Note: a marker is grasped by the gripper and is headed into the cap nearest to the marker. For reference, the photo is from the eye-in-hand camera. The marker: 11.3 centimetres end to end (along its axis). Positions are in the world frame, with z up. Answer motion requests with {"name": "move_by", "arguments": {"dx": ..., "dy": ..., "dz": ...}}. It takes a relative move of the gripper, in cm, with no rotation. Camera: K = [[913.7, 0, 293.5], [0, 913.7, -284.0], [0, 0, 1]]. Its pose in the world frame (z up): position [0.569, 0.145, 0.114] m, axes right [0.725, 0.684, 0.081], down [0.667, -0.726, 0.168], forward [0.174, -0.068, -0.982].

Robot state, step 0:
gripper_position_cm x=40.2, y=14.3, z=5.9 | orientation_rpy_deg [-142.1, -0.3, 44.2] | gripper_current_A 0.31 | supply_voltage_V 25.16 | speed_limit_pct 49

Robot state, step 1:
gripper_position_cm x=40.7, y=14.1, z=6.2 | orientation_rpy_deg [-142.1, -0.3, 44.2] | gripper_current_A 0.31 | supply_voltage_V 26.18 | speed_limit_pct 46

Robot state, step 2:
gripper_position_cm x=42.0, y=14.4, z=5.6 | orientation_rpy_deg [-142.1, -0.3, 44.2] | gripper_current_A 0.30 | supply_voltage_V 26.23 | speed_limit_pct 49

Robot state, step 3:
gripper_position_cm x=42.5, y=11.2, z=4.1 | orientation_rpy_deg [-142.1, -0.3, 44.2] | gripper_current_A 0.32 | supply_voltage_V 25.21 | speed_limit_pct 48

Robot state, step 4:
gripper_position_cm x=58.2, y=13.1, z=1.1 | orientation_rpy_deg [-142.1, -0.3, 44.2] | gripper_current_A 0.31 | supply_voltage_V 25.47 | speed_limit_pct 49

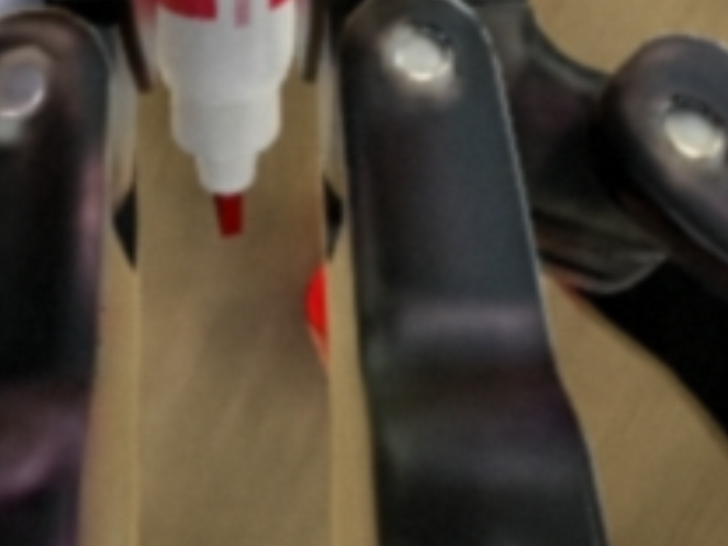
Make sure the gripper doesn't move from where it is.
{"name": "move_by", "arguments": {"dx": 0.0, "dy": 0.0, "dz": 0.0}}

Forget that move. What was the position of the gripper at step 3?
x=42.5, y=11.2, z=4.1

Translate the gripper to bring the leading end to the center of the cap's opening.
{"name": "move_by", "arguments": {"dx": 2.1, "dy": 0.2, "dz": -0.5}}
